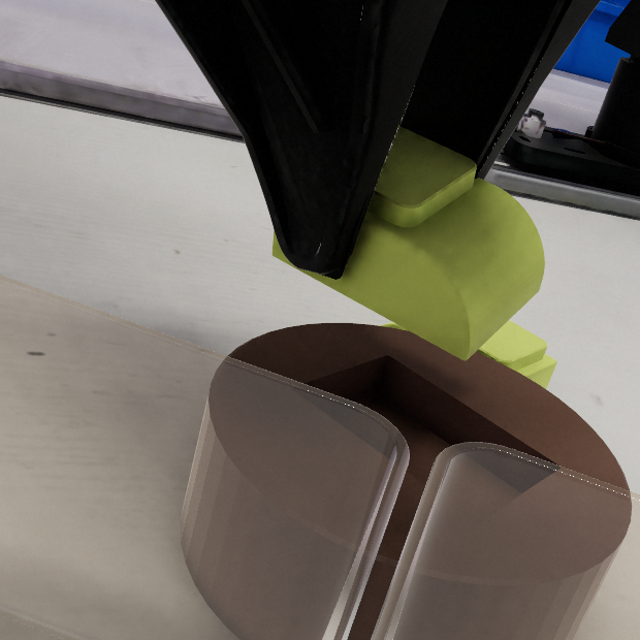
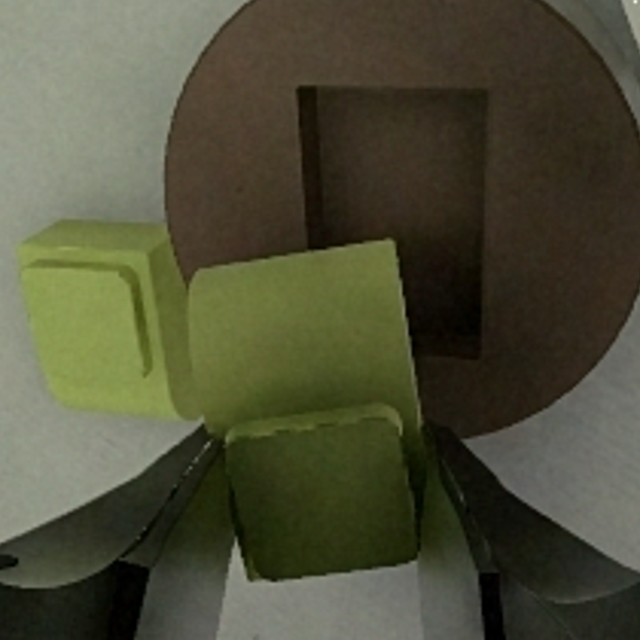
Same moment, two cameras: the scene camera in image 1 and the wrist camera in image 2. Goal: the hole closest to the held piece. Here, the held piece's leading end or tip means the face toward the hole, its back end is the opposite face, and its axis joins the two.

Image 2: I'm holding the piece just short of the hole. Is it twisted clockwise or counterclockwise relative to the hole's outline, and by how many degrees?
Counterclockwise, 8 degrees.
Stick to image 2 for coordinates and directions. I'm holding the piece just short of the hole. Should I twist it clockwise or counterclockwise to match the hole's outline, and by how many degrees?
Clockwise, 8 degrees.
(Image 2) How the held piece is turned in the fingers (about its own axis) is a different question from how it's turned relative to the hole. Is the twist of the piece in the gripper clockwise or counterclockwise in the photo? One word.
counterclockwise
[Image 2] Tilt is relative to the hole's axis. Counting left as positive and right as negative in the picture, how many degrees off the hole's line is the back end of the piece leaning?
-14°
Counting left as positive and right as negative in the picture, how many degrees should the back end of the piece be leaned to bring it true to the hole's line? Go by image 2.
14°
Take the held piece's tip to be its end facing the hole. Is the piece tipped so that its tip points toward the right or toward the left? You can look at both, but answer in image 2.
Its tip points toward the left.
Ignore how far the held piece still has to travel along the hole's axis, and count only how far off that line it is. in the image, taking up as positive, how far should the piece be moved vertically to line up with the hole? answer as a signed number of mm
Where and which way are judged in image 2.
+20.4 mm
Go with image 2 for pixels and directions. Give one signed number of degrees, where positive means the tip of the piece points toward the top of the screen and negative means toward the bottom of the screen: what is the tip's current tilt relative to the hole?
-3
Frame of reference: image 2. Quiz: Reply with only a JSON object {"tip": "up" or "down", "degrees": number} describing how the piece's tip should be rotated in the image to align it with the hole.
{"tip": "up", "degrees": 3}
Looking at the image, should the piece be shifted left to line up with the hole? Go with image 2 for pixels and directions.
No
